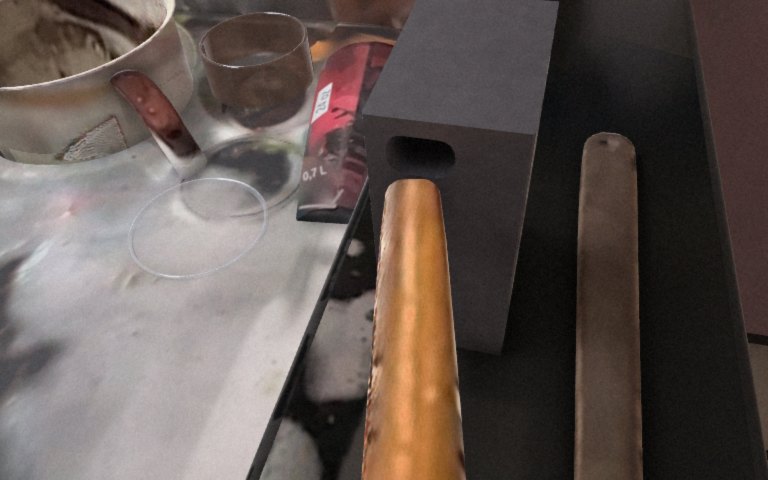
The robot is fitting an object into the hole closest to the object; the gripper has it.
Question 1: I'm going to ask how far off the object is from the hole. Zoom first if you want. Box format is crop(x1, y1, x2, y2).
crop(220, 80, 540, 400)
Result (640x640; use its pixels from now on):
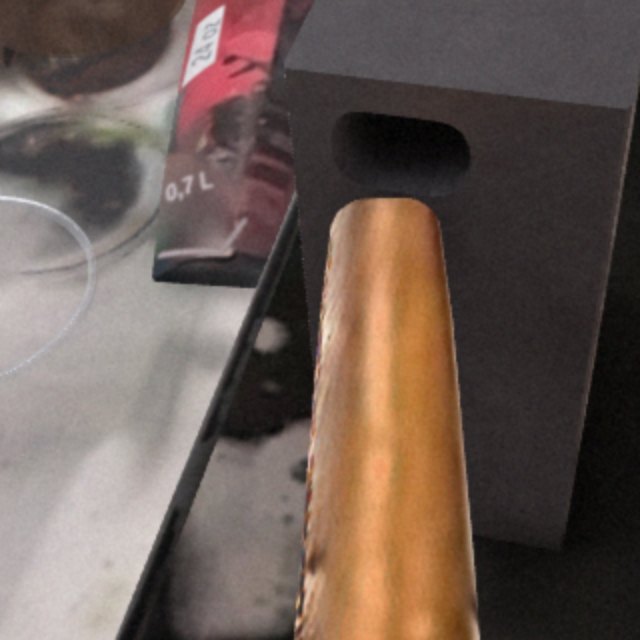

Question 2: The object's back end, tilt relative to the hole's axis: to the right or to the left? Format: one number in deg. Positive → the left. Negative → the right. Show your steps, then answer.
Leading end at x=385, y=223
30 mm back along its center line: x=387, y=476
If it were straight, that would be at x=302, y=460
The difference has a component of 85.3 px to the right
At about 11.81 px/mm, that's 85.3 / 11.81 = 7.2 mm
Its back end leans asin(7.2 / 30) = 14° that way, so its leading end points to the left
So: -14

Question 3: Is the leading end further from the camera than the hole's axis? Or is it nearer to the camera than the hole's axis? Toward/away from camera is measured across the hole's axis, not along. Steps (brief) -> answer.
Leading end at x=385, y=223, hole at x=400, y=155
Gap along the axis ≈ 7.1 mm
Pushed straight in, it lands at x=401, y=178
Its miss has a component of 20.8 px further from the camera
Scale that way ≈ 7.24 px/mm
Offset = 20.8 / 7.24 = 2.9 mm
So: Further

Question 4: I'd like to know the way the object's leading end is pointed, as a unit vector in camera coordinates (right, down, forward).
[0.03, -0.77, 0.64]

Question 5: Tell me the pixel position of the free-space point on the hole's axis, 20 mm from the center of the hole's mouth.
x=350, y=293

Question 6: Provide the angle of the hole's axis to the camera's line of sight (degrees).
42°

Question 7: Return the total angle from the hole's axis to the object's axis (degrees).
14°
